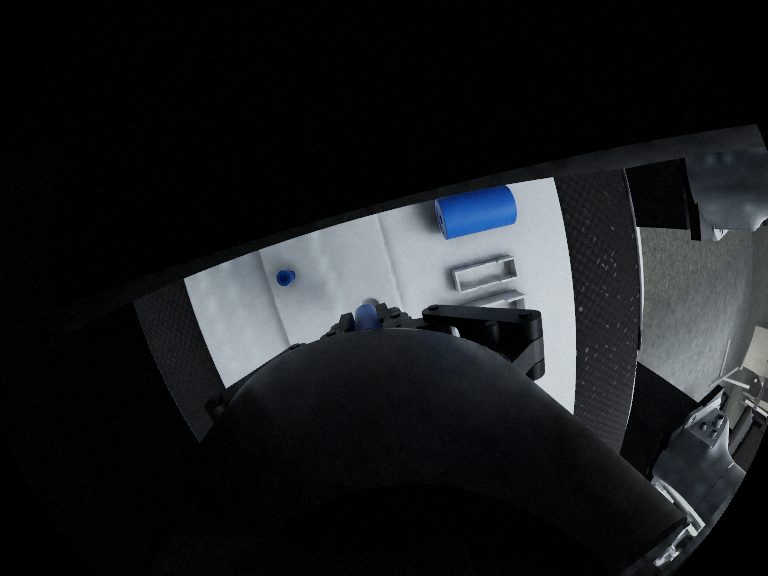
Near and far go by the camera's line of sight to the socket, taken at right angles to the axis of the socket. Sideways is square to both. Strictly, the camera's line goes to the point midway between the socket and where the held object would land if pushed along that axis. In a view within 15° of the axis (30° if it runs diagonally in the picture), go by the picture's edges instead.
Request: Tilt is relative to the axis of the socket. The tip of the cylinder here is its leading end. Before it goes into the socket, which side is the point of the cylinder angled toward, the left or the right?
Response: It's angled toward the left.
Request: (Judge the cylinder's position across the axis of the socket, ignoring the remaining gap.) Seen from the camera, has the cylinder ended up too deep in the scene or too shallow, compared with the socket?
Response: Too shallow
